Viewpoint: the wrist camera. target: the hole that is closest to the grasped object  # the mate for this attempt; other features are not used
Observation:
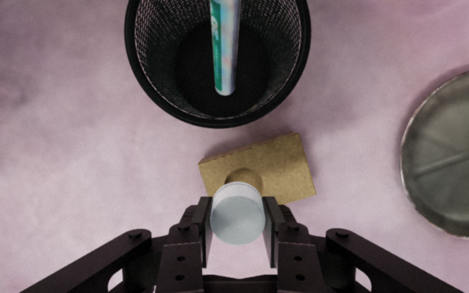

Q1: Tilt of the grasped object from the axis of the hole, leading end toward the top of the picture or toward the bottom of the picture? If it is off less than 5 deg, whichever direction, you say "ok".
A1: Up
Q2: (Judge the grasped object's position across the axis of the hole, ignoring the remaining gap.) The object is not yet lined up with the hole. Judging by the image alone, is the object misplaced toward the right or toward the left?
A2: Toward the left
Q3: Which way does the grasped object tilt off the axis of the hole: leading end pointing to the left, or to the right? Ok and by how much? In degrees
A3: 0 deg
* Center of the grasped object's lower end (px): (237, 205)
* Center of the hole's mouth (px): (243, 186)
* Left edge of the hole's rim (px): (224, 186)
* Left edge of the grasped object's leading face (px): (212, 205)
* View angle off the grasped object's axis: 26 deg
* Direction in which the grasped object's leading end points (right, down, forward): [0.01, -0.24, 0.97]
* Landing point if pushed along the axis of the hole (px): (237, 185)
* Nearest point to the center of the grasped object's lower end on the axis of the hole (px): (246, 207)
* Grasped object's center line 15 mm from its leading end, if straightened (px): (237, 214)
